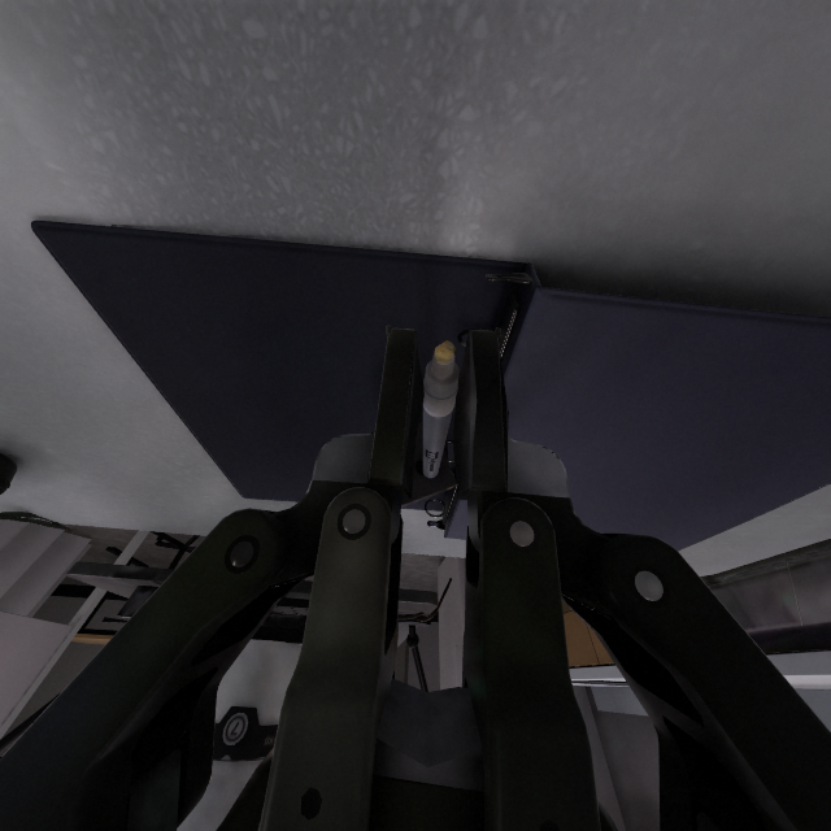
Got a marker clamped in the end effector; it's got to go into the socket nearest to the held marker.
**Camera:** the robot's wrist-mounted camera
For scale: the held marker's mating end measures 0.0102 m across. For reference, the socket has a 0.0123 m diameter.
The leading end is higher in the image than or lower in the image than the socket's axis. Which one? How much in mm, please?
lower, 3.0 mm
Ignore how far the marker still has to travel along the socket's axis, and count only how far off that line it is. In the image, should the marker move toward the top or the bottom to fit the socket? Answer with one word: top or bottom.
top
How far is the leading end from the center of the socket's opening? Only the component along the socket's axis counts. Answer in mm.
Unclear when looking along the axis: about 0 to 16 mm. A look from the side would help.
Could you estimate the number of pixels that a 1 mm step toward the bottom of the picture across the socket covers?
1.5
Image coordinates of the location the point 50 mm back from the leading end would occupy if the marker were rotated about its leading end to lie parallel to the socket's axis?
(442, 451)
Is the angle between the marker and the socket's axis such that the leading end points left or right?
right
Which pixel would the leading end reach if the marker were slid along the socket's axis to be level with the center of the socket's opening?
(430, 471)
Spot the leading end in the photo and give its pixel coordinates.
(430, 470)
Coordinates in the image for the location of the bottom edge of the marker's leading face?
(430, 478)
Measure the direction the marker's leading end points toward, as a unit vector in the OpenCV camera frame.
[0.02, 0.41, 0.91]
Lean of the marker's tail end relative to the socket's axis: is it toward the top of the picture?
yes
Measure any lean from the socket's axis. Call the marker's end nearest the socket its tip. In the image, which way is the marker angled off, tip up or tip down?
Tip down
